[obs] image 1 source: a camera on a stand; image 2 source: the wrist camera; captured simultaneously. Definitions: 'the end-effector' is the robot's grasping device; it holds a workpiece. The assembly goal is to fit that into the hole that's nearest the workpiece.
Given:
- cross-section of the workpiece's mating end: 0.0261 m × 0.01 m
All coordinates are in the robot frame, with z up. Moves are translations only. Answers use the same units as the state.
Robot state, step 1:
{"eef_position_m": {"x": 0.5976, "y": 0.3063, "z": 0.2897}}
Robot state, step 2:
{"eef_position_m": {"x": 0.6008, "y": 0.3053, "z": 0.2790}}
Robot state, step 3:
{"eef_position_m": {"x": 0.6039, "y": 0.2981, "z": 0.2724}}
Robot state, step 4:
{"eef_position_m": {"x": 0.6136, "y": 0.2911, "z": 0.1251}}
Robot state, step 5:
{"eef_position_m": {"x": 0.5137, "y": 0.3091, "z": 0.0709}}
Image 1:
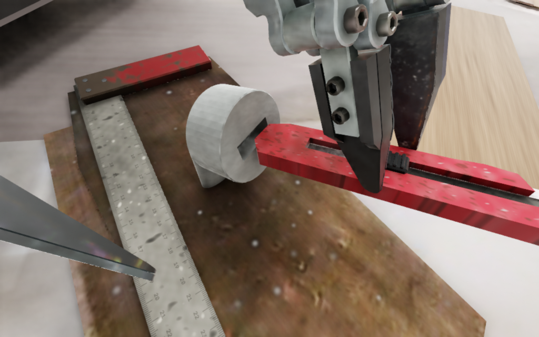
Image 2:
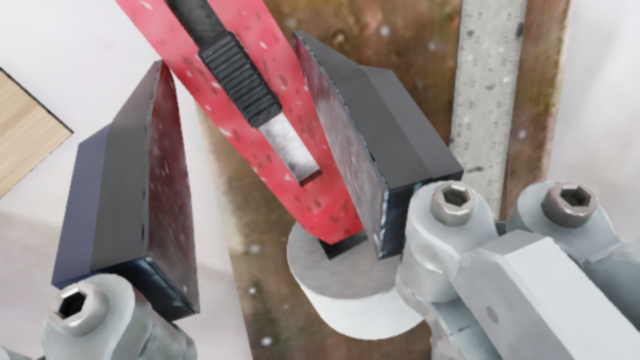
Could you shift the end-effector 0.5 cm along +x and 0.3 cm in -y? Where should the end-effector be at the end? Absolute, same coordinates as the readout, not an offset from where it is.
{"x": 0.5187, "y": 0.3061, "z": 0.0709}
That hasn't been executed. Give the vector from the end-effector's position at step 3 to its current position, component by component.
{"x": -0.0902, "y": 0.0110, "z": -0.2015}
